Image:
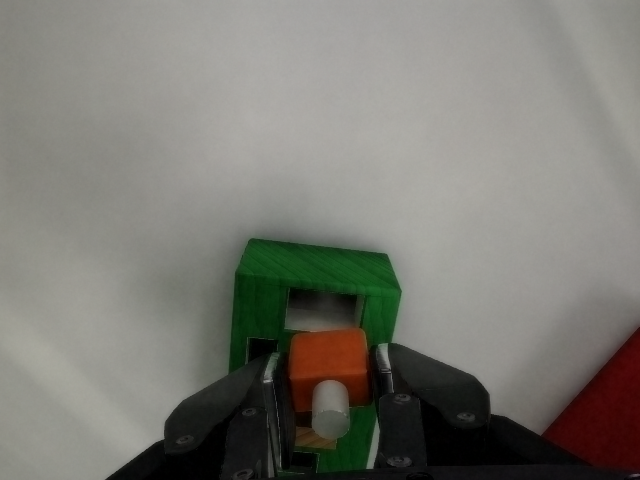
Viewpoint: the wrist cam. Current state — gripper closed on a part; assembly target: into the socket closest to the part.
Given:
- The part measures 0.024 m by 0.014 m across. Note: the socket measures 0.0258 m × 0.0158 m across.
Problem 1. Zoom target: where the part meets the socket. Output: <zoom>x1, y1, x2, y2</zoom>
<zoom>230, 250, 450, 470</zoom>
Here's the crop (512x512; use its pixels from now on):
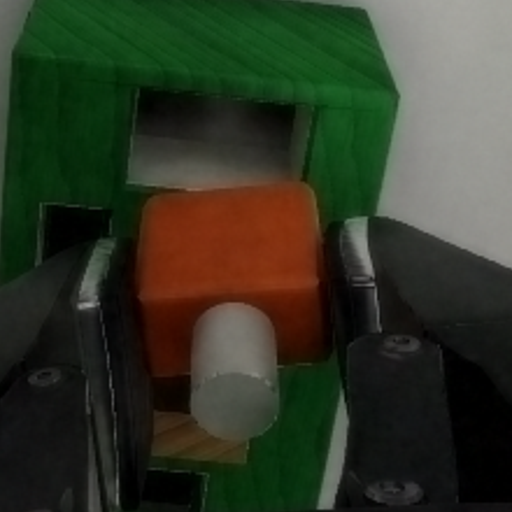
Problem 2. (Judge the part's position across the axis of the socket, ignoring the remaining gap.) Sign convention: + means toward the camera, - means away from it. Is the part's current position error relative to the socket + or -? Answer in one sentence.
The error is -.
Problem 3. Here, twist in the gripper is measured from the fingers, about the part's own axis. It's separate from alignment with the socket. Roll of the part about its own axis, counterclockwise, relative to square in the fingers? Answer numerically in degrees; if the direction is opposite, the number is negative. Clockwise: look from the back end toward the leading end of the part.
0
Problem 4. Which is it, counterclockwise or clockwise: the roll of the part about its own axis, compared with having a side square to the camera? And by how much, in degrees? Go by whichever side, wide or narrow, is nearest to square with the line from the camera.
counterclockwise, 5°
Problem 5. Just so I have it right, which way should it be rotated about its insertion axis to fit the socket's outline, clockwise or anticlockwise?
Clockwise
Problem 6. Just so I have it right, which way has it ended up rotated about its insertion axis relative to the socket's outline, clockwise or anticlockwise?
Anticlockwise
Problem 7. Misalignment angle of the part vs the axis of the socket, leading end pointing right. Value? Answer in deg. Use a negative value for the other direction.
1
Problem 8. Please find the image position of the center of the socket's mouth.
(218, 148)
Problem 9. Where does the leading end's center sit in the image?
(231, 223)
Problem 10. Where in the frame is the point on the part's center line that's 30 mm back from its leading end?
(234, 369)
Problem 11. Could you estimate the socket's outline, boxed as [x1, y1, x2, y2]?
[123, 87, 316, 205]
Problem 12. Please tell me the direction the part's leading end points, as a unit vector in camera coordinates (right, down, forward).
[0.01, -0.35, 0.94]
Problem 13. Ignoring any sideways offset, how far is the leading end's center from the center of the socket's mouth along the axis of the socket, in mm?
9 mm
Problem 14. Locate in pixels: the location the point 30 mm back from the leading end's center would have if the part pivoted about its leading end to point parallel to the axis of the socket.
(237, 366)
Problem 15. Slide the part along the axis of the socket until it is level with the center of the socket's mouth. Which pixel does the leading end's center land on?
(230, 190)
